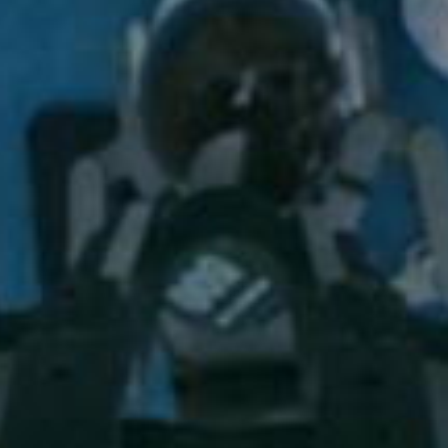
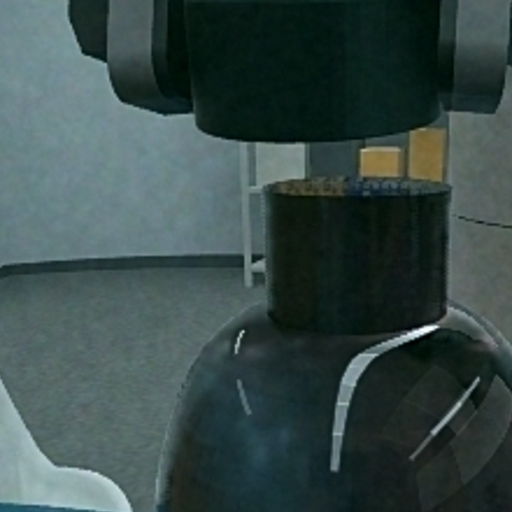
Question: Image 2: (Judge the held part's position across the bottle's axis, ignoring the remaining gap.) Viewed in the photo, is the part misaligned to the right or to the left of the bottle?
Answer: Left

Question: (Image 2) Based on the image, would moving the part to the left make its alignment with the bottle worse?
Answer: Yes

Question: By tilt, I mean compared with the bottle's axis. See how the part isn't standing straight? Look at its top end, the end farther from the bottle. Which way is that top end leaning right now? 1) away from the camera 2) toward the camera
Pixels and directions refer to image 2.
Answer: 2

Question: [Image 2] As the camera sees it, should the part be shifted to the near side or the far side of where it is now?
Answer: the far side
